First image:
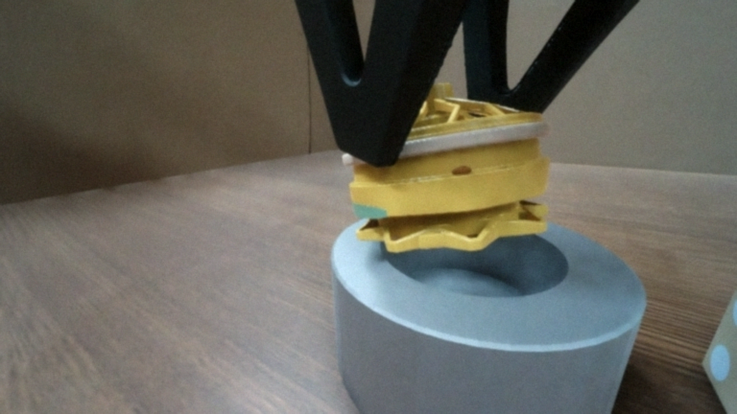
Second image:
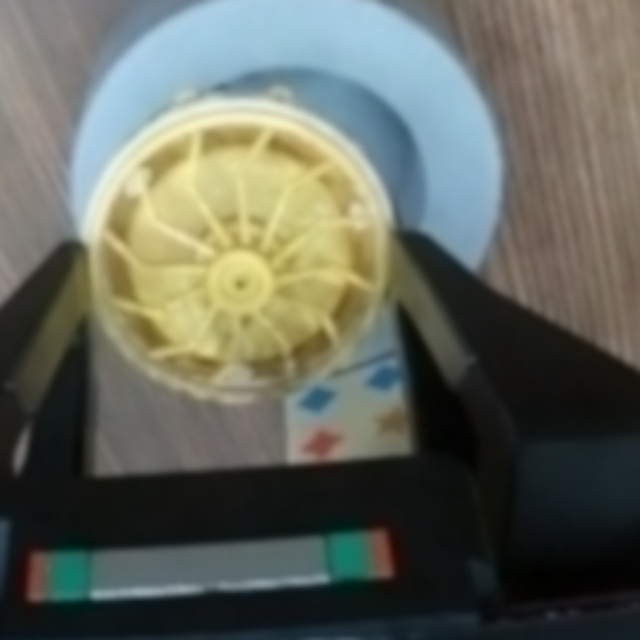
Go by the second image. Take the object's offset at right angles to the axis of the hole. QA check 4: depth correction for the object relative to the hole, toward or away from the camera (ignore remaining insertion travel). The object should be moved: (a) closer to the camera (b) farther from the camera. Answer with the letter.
b
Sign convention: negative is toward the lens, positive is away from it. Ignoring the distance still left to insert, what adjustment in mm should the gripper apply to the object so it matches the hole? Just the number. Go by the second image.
1.2
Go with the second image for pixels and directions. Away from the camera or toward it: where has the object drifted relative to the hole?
Toward it
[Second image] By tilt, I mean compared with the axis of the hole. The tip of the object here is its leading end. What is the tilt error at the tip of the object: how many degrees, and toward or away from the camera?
12° away from the camera
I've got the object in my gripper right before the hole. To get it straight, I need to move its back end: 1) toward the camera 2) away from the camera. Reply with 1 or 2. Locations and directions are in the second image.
2
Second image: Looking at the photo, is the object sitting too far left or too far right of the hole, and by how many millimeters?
Too far left, 9.2 mm
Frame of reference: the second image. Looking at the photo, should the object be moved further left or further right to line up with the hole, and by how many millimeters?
Further right, 9.2 mm
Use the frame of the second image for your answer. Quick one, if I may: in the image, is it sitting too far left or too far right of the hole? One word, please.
left
